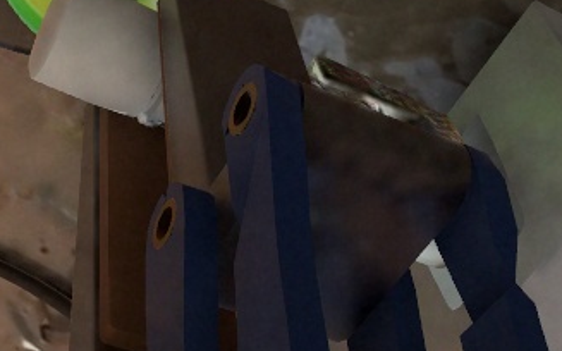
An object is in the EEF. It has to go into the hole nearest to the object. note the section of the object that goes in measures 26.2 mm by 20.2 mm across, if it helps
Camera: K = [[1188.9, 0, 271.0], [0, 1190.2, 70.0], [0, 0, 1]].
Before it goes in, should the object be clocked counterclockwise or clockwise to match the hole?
clockwise
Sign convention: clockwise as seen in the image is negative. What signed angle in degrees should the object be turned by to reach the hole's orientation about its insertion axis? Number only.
-7
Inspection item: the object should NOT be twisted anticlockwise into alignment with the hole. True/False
True
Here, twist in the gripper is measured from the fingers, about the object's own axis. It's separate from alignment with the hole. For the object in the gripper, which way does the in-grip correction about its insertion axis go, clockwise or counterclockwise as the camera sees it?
clockwise
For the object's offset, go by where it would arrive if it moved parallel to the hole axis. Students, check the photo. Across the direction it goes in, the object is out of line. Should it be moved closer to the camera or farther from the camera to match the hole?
Closer
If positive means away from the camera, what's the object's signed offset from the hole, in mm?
+4 mm
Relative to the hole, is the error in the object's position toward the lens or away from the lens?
Away from the lens
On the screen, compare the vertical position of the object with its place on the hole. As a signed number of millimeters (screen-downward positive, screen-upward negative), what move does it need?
+2 mm
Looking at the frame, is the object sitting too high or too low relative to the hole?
Too high
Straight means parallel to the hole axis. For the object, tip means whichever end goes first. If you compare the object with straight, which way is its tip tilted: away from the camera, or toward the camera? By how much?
Toward the camera, 4 degrees
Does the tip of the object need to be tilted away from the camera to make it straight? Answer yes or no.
yes
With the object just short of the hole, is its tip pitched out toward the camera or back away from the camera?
Out toward the camera
